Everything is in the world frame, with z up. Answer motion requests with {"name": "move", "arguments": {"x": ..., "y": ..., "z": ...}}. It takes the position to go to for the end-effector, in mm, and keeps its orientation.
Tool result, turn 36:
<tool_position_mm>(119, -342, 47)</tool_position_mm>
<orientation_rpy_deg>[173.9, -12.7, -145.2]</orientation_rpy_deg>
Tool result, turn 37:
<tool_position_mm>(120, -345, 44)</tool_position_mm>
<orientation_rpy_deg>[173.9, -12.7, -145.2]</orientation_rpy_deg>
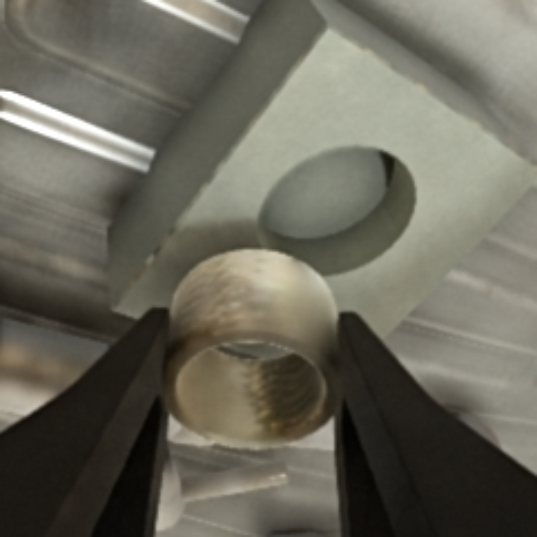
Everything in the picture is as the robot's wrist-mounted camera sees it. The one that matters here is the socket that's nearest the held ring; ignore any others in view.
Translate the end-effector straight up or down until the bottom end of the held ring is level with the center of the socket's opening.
{"name": "move", "arguments": {"x": 120, "y": -345, "z": 33}}
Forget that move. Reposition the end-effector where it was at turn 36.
{"name": "move", "arguments": {"x": 119, "y": -342, "z": 47}}
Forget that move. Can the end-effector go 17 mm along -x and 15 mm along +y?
{"name": "move", "arguments": {"x": 103, "y": -330, "z": 44}}
